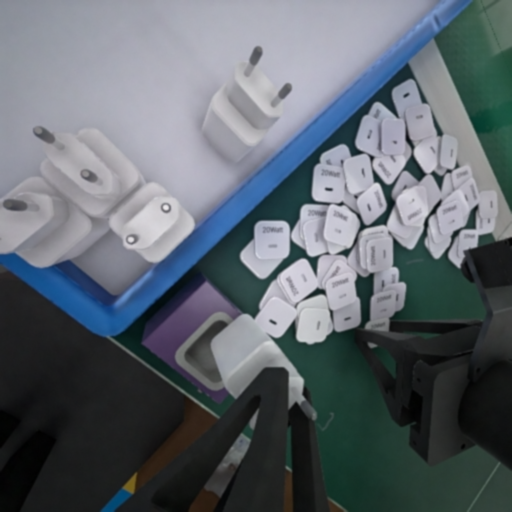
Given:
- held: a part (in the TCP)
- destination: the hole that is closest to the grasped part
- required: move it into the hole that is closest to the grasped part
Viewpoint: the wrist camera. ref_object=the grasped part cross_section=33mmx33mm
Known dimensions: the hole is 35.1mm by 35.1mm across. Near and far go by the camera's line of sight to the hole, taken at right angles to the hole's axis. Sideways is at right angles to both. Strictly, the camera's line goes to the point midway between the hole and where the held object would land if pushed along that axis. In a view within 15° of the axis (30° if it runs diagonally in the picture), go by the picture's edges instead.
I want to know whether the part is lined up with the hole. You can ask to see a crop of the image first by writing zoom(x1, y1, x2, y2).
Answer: zoom(120, 280, 350, 510)
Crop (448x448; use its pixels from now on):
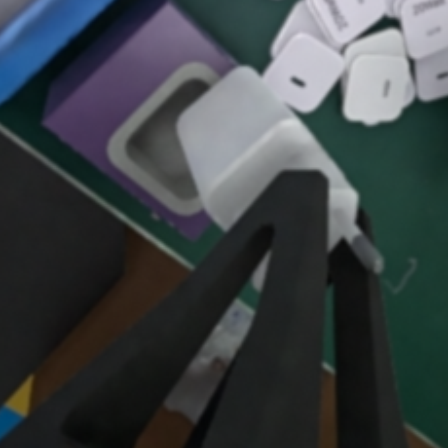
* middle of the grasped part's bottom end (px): [235, 122]
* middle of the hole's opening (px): [191, 140]
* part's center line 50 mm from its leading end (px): [288, 209]
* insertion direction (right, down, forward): [-0.32, -0.12, 0.94]
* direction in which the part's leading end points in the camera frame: [-0.33, -0.12, 0.94]
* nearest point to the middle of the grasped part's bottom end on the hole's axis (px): [192, 142]
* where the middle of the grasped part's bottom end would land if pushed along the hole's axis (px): [234, 120]

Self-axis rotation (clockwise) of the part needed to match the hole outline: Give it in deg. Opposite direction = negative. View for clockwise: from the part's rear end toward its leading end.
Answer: -6

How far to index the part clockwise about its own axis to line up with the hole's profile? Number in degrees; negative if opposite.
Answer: -6

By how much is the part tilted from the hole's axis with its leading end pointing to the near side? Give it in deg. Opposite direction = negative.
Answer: 0

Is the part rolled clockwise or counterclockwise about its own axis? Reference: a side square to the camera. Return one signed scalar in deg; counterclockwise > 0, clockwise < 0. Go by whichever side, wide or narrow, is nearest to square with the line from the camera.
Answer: 7

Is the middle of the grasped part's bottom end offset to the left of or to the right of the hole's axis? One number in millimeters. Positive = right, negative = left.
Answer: 15.8

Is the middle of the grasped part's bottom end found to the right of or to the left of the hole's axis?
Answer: right

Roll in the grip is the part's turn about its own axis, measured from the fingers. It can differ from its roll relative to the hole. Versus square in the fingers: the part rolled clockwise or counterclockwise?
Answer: clockwise
